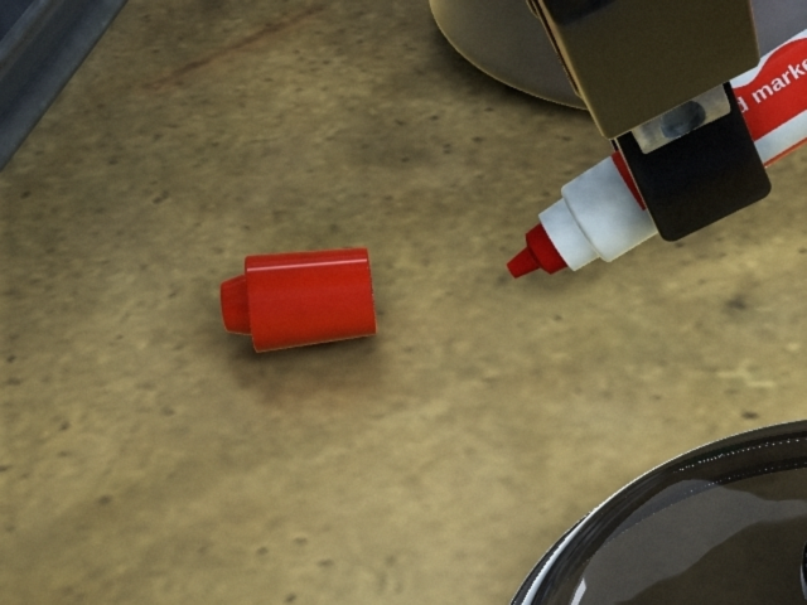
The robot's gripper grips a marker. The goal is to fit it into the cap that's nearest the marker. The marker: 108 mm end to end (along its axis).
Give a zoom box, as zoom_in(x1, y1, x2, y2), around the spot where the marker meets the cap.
zoom_in(280, 20, 700, 440)
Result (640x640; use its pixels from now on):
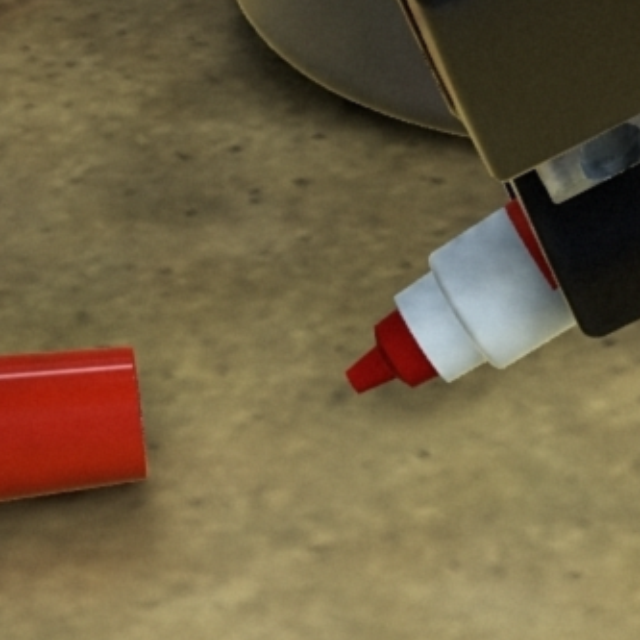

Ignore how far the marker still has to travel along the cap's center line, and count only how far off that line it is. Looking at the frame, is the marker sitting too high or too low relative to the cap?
Too high

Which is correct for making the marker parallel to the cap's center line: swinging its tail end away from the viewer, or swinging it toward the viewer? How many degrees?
Away, 12°

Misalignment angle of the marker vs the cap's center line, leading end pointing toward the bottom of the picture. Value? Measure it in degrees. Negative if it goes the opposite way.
+26

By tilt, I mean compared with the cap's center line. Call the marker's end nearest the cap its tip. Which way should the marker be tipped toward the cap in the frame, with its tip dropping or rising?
rising
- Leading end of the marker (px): [352, 382]
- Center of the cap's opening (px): [140, 412]
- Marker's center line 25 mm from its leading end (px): [527, 272]
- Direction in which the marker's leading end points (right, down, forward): [-0.83, 0.52, 0.18]
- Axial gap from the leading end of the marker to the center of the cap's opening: 26 mm
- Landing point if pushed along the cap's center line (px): [139, 406]
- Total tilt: 28°
